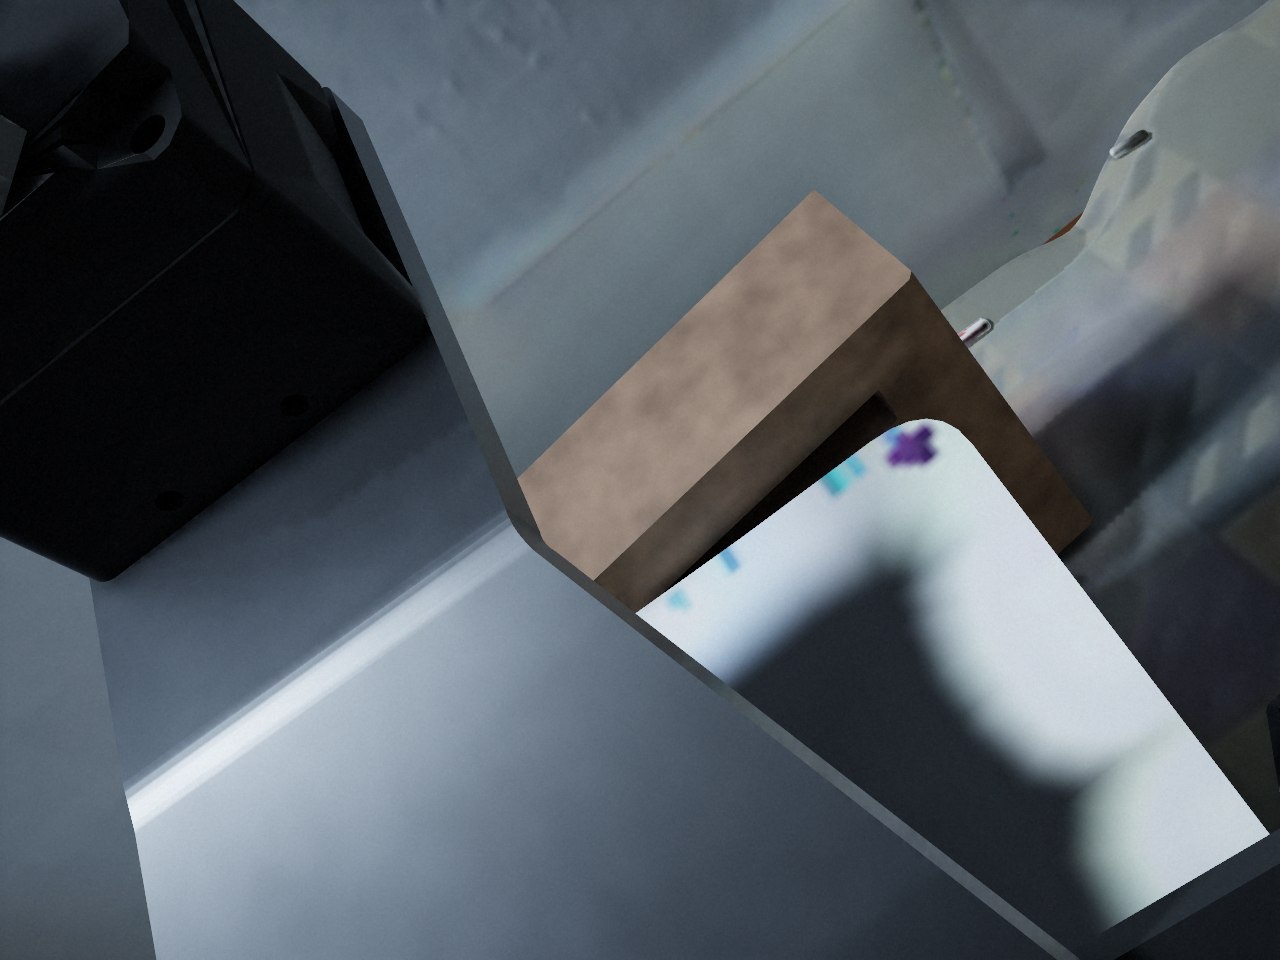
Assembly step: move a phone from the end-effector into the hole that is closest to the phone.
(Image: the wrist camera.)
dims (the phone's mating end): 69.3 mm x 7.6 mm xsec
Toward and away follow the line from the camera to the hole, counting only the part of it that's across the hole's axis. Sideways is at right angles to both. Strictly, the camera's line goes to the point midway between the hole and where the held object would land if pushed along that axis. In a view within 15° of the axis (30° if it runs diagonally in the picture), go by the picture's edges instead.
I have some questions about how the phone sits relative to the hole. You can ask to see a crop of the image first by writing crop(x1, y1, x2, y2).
crop(410, 100, 1180, 870)
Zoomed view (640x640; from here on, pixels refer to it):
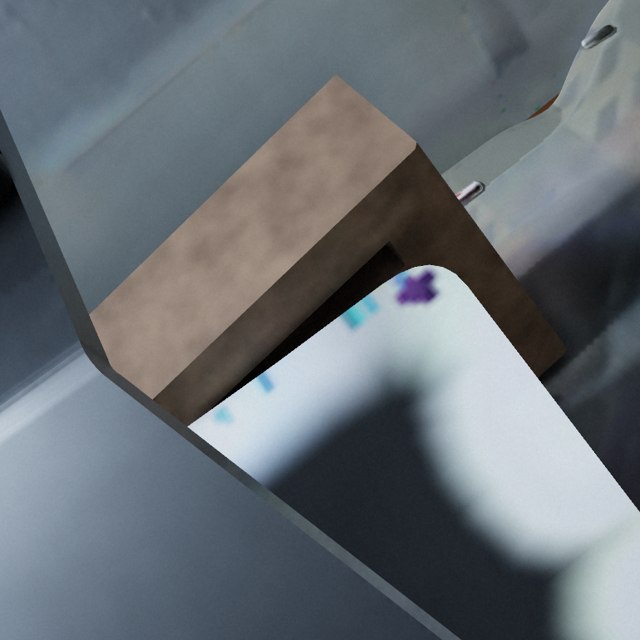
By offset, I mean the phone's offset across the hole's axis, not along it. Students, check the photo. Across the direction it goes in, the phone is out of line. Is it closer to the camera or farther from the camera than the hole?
Closer
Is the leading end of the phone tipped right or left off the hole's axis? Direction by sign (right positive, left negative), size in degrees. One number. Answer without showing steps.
9
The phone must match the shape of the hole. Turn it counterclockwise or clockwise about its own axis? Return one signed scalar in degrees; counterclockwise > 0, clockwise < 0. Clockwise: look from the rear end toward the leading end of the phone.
1
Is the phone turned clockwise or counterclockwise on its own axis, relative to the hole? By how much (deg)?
clockwise, 1°
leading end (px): (286, 369)
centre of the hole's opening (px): (258, 384)
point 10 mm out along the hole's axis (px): (285, 419)
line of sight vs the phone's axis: 51°
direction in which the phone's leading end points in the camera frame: [-0.31, -0.66, 0.68]
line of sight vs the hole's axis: 52°
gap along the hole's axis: 4 mm
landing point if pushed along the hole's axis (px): (276, 356)
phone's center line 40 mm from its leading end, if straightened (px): (415, 525)
